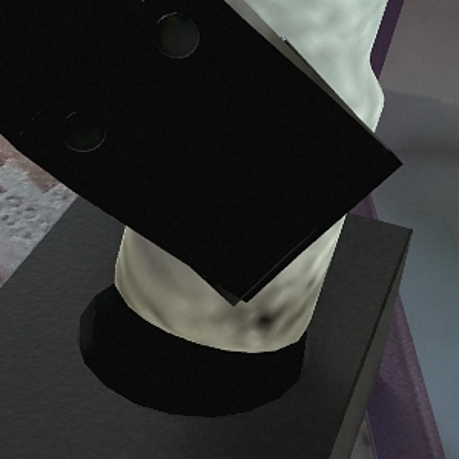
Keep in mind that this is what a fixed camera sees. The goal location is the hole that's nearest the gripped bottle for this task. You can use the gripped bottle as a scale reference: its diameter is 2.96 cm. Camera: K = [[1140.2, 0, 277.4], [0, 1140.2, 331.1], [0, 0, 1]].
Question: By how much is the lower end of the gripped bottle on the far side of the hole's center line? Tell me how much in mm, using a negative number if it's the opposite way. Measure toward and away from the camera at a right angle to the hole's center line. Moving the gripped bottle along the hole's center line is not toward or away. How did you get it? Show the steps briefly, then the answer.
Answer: Bottom at x=207, y=311, hole at x=194, y=336
Gap along the axis ≈ 5.5 mm
Pushed straight in, it lands at x=204, y=339
Its miss has a component of 2.0 px closer to the camera
Scale that way ≈ 4.18 px/mm
Offset = 2.0 / 4.18 = 0.5 mm
Answer: -0.5

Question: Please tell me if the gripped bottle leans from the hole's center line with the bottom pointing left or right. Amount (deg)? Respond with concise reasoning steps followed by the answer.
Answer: Bottom at x=207, y=311
30 mm back along its center line: x=265, y=120
If it were straight, that would be at x=227, y=134
The difference has a component of 37.3 px right
At about 7.35 px/mm, that's 37.3 / 7.35 = 5.1 mm
Its upper end leans asin(5.1 / 30) = 10° that way, so its bottom points left
Answer: left, 10°

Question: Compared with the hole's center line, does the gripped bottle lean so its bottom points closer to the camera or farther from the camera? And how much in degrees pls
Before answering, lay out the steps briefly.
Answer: If it were straight, the gripped bottle would be seen about 52° from end-on
It's seen about 68° from end-on
Its upper end leans 68 - 52 = 16° farther from the camera, so its bottom points closer to the camera
Answer: closer, 16°
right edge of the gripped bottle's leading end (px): x=301, y=336
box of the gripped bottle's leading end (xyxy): [112, 268, 301, 358]
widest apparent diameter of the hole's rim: 232 px
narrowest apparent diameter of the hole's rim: 147 px
